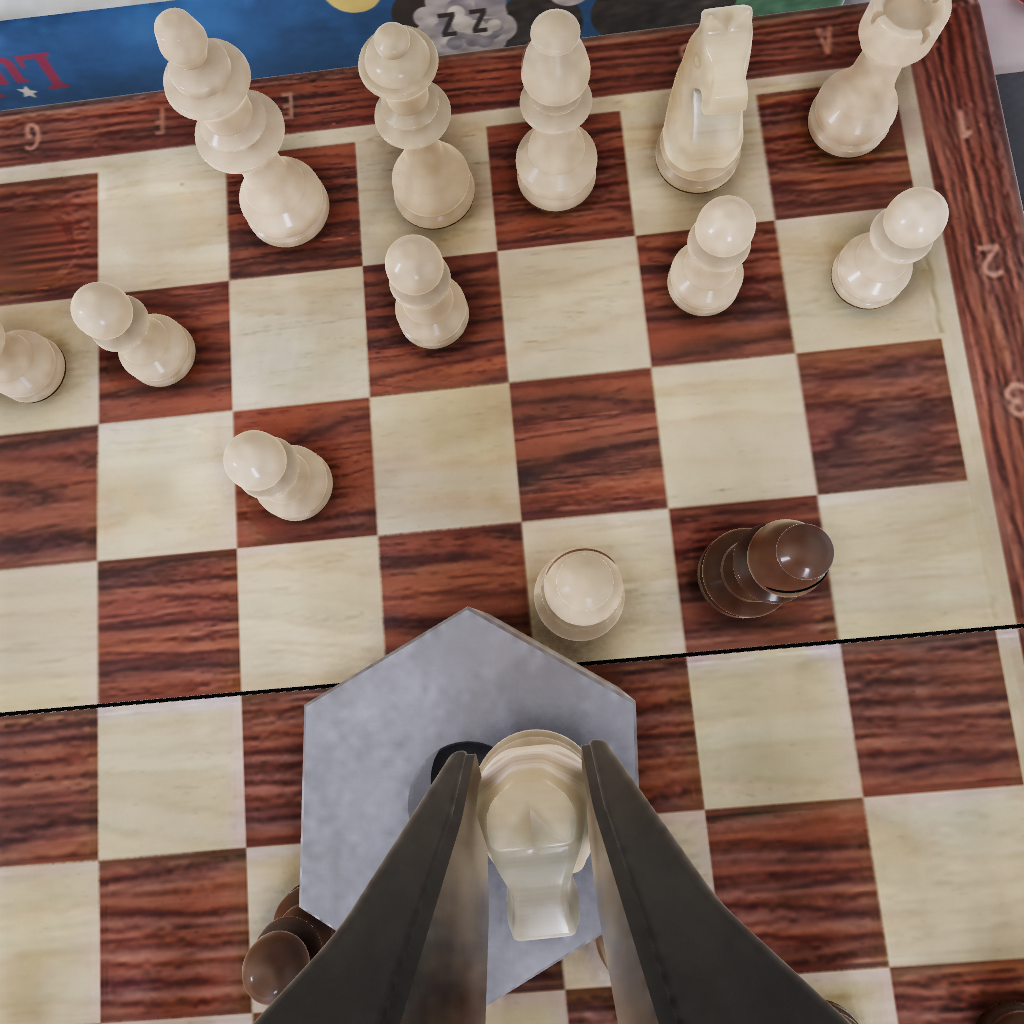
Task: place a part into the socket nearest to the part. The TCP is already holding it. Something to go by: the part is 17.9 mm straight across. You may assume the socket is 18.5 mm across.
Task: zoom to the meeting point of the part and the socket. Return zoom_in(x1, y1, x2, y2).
zoom_in(300, 490, 800, 990)
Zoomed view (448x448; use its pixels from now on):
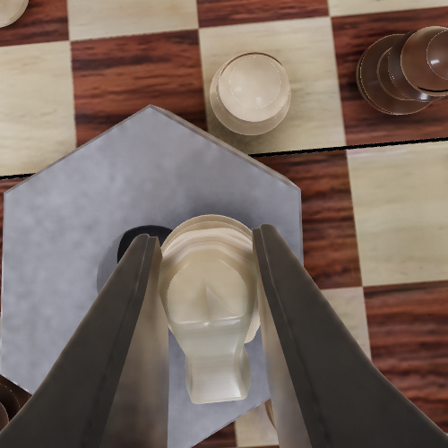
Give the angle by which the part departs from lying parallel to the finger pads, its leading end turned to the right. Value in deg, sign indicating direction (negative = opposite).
0
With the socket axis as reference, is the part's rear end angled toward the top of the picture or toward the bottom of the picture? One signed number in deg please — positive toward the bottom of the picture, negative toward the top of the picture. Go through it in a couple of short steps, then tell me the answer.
Leading end at (212, 271)
30 mm back along its center line: (211, 327)
If it were straight, that would be at (204, 321)
The difference has a component of 6.1 px toward the bottom of the picture
At about 9.07 px/mm, that's 6.1 / 9.07 = 0.7 mm
Its rear end leans asin(0.7 / 30) = 1° that way, so its leading end points toward the top of the picture
Answer: 1
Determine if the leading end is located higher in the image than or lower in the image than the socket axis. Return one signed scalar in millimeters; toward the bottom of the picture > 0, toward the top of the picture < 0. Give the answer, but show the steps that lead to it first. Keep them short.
Leading end at (212, 271), socket at (150, 281)
Gap along the axis ≈ 8.7 mm
Pushed straight in, it lands at (213, 262)
Its miss has a component of 20.1 px toward the top of the picture
Scale that way ≈ 6.14 px/mm
Offset = 20.1 / 6.14 = 3.3 mm
Answer: -3.3
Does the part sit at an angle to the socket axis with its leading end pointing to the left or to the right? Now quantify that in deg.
left, 1°
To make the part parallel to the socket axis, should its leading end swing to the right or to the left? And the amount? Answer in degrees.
right, 1°
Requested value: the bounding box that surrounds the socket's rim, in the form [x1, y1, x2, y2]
[96, 225, 205, 339]
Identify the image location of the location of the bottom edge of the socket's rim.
(150, 339)
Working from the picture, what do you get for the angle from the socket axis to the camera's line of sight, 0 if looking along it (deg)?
13°
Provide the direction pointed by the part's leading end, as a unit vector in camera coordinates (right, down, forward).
[0.03, 0.14, 0.99]
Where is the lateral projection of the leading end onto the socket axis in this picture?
(144, 292)
